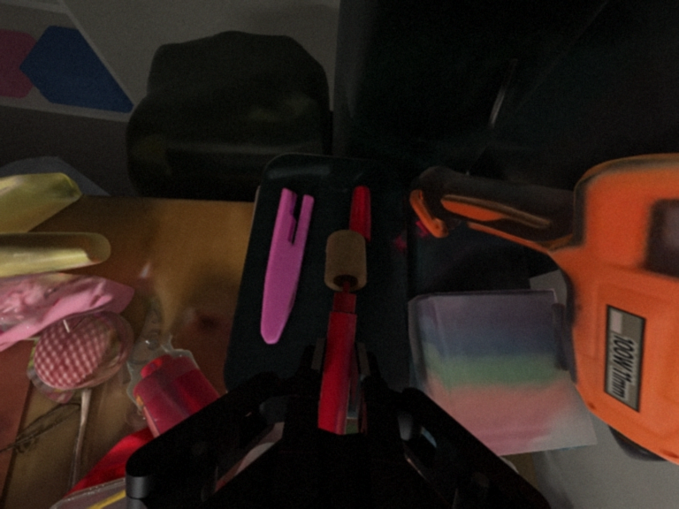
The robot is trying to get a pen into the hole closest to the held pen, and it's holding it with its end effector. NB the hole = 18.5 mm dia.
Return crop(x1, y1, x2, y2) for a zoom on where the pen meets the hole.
crop(260, 240, 390, 370)
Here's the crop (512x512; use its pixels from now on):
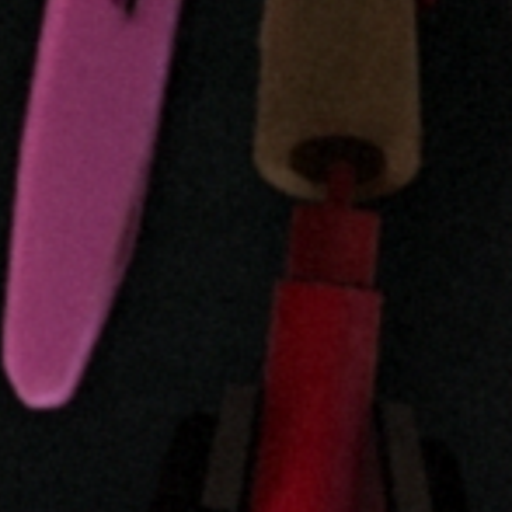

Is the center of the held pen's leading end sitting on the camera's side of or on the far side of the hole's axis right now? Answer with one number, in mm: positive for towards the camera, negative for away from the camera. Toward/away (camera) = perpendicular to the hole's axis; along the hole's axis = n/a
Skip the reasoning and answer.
1.7
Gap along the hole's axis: 0.9 mm
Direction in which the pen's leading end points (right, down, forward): [0.11, -0.97, 0.21]
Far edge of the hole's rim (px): (336, 187)
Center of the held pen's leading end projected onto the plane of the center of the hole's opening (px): (341, 157)
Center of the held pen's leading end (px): (341, 161)
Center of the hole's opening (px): (337, 162)

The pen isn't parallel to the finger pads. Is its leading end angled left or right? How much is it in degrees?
0°
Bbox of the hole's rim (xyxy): [287, 134, 387, 187]

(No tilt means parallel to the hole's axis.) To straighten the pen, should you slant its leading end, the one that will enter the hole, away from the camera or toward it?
away

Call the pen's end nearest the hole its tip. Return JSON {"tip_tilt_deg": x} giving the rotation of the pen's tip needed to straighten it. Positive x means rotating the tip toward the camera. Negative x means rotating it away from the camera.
{"tip_tilt_deg": -25}

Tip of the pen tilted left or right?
Right
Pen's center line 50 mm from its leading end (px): (310, 454)
